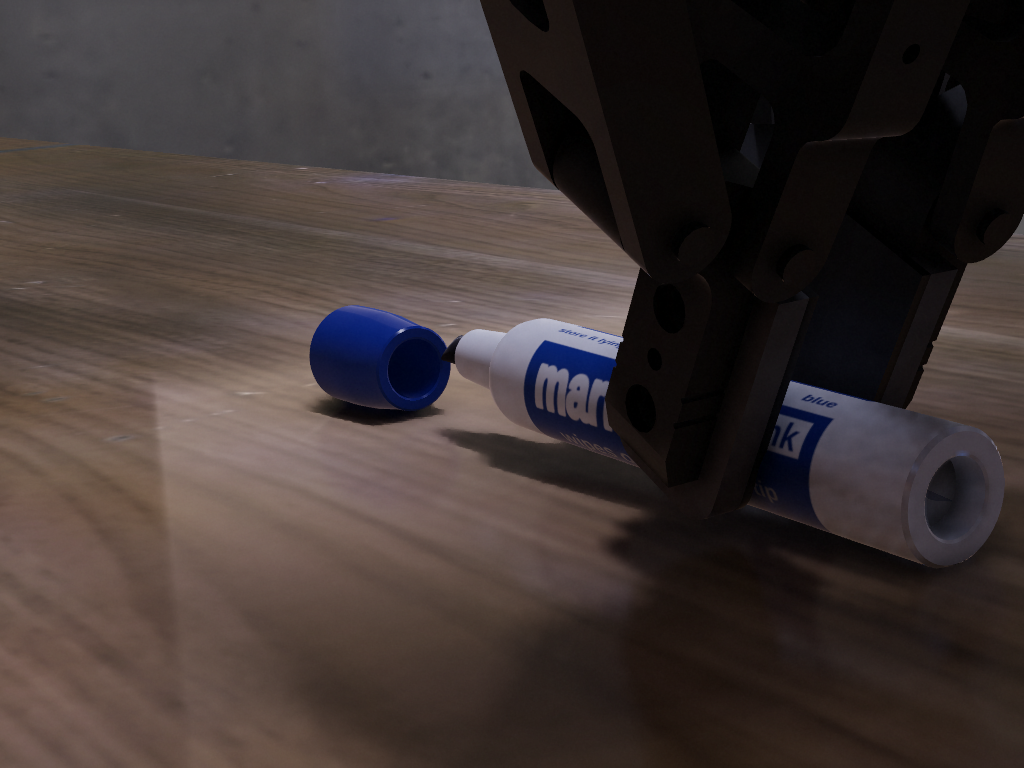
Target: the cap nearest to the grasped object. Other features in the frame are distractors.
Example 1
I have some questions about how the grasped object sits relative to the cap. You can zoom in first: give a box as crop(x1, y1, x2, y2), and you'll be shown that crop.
crop(340, 180, 560, 400)
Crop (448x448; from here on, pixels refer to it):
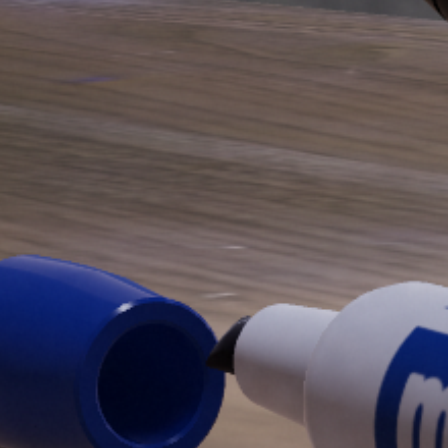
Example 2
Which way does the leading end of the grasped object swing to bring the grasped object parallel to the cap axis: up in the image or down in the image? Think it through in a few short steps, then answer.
Leading end at (214,348)
20 mm back along its center line: (347,388)
If it were straight, that would be at (342,377)
The difference has a component of 9.3 px down in the image
At about 12.43 px/mm, that's 9.3 / 12.43 = 0.7 mm
Its tail end leans asin(0.7 / 20) = 2° that way, so its leading end points up in the image
Answer: Down
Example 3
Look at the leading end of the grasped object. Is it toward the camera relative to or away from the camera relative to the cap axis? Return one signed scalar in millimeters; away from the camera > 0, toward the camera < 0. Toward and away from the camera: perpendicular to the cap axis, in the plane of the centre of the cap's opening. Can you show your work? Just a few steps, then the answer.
Leading end at (214,348), cap at (152,384)
Gap along the axis ≈ 11.4 mm
Pushed straight in, it lands at (146,332)
Its miss has a component of 17.7 px toward the camera
Scale that way ≈ 9.86 px/mm
Offset = 17.7 / 9.86 = 1.8 mm
Answer: -1.8
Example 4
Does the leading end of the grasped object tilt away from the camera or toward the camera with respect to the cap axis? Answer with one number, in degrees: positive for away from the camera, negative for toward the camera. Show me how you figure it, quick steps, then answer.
Leading end at (214,348)
20 mm back along its center line: (347,388)
If it were straight, that would be at (342,377)
The difference has a component of 7.5 px away from the camera
At about 10.33 px/mm, that's 7.5 / 10.33 = 0.7 mm
Its tail end leans asin(0.7 / 20) = 2° that way, so its leading end points toward the camera
Answer: -2
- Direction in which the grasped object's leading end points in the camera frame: [-0.56, -0.18, 0.81]
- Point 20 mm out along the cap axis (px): (273,414)
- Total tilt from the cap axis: 3°
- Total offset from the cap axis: 4.6 mm
